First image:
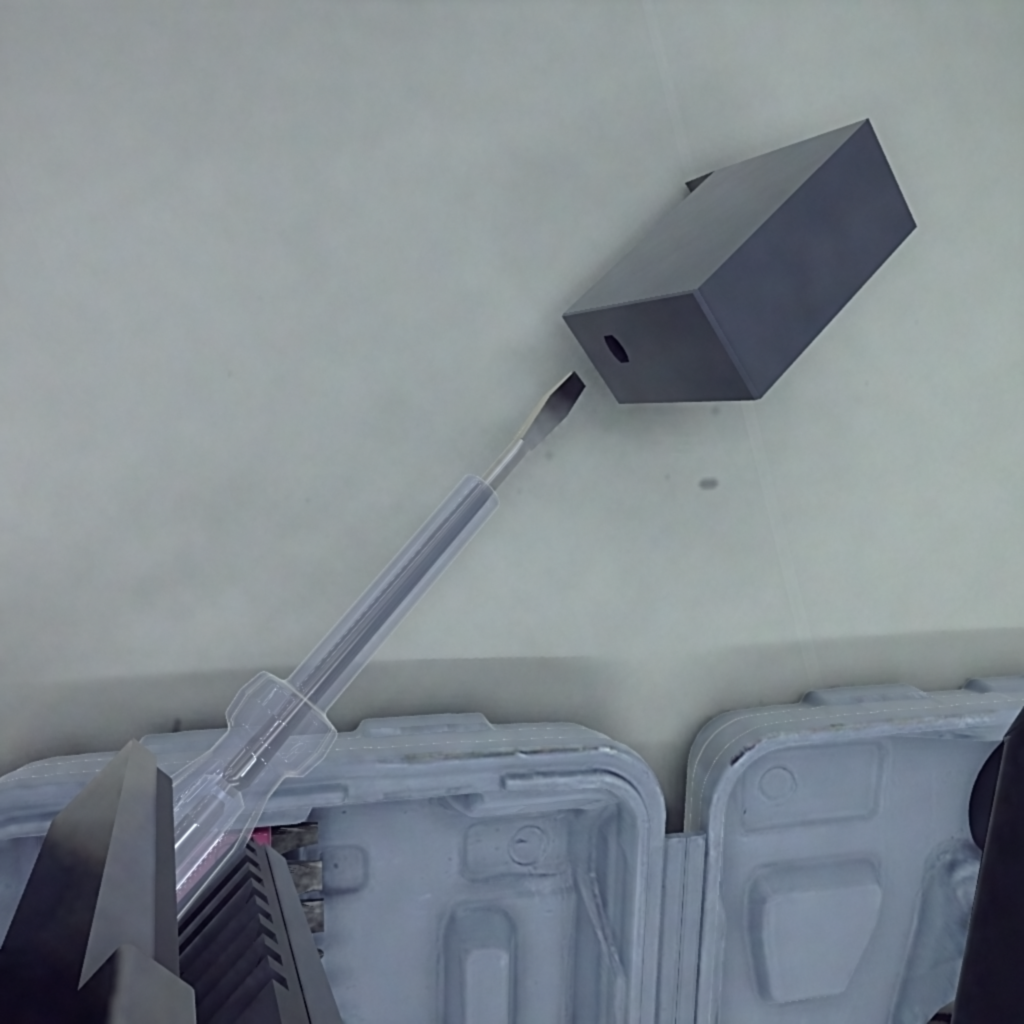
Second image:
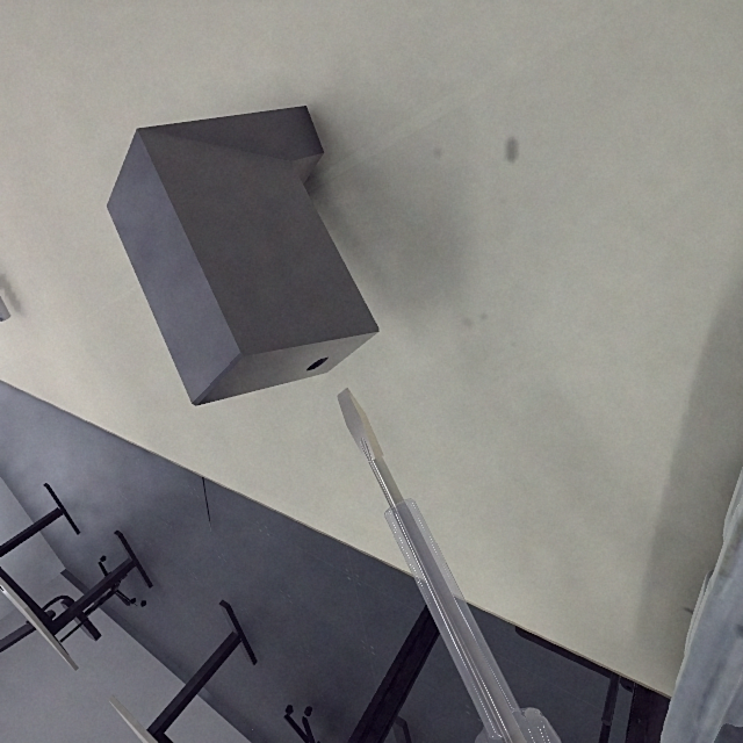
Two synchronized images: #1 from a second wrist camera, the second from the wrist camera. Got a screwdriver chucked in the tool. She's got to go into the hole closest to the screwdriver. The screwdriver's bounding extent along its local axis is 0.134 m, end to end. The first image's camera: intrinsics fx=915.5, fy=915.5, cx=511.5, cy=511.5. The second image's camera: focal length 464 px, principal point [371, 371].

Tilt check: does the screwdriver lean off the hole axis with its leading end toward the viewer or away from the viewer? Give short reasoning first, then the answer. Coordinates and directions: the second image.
If it were straight, the screwdriver would be seen about 81° from end-on
It's seen about 76° from end-on
Its tail end leans 81 - 76 = 5° toward the viewer, so its leading end points away from the viewer
Answer: Away

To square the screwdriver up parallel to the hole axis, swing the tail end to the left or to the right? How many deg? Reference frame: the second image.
0 deg

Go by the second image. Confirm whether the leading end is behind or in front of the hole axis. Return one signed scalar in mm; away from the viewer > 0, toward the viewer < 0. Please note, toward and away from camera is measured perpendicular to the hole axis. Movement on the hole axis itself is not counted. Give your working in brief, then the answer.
The second image: leading end at [342, 391], hole at [317, 364]
The first image: leading end at [579, 378], hole at [616, 349]
Let g be the gap along the axis, d the offset away from the second image's camera, and s the offset to the right in the second image
s ≈ 1.9 mm
In the second image it looks 6.7 mm out along the axis: 0.97 g + 0.24 d = 6.7
In the first image it looks -0.8 mm across the axis (down is positive): -0.92 d + 0.39 s = -0.8
Solving: g = 6.5 mm, d = 1.7 mm
Answer: +1.7

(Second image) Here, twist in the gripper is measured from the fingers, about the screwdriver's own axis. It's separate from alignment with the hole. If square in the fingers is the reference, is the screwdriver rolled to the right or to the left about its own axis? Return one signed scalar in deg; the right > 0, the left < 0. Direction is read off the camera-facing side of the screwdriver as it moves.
+8

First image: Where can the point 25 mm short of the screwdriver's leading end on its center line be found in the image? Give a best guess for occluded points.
[474, 500]

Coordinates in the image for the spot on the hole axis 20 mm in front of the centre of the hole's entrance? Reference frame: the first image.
[526, 437]

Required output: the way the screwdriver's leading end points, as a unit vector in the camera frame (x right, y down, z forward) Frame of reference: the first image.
[0.60, -0.72, 0.35]

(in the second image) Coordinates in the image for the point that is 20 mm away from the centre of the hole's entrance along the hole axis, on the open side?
[365, 461]

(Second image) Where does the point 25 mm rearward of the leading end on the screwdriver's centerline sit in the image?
[403, 516]

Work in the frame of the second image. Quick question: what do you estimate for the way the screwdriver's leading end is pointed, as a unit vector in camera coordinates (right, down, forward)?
[-0.44, -0.86, 0.26]

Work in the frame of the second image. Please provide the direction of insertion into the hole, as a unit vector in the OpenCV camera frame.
[-0.45, -0.88, 0.17]

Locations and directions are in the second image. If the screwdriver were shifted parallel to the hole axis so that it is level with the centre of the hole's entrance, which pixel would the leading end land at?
[327, 361]

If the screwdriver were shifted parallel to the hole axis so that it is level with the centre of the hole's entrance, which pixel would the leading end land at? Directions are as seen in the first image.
[607, 351]
